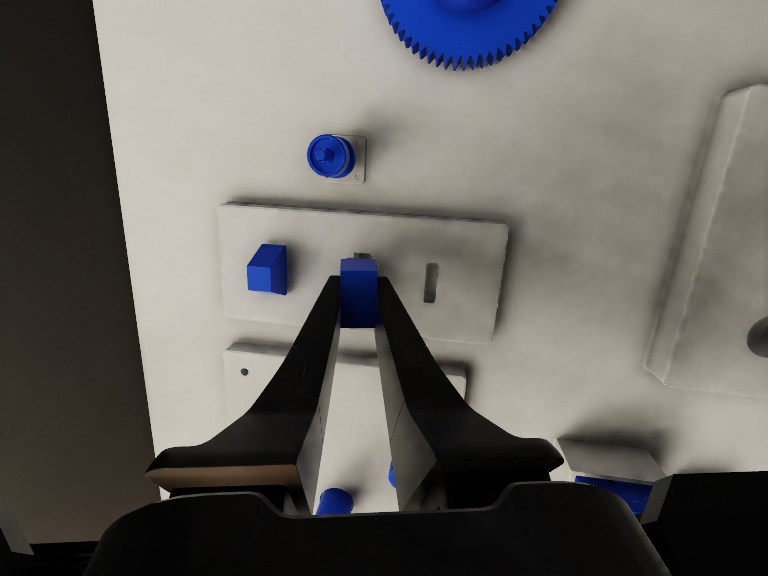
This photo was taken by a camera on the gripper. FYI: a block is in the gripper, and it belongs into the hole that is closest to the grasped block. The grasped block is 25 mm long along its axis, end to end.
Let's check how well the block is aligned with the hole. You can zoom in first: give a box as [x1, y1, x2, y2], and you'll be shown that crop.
[300, 230, 400, 330]
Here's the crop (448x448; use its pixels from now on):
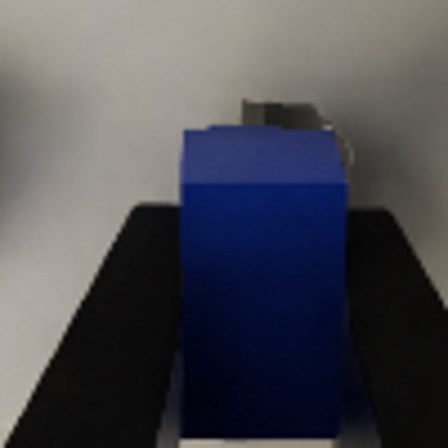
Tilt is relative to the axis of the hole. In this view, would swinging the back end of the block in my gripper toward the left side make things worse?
No
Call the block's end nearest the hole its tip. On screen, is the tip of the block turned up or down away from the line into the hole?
up
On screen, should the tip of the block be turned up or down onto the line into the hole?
down
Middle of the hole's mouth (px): [292, 205]
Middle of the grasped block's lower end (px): [253, 214]
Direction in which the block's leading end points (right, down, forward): [-0.09, -0.33, 0.94]
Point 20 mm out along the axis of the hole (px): [248, 267]
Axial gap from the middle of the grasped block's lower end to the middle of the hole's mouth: 2.7 mm
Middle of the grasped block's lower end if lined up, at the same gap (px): [286, 212]
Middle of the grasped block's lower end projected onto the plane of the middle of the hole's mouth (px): [259, 207]
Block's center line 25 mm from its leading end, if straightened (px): [189, 297]
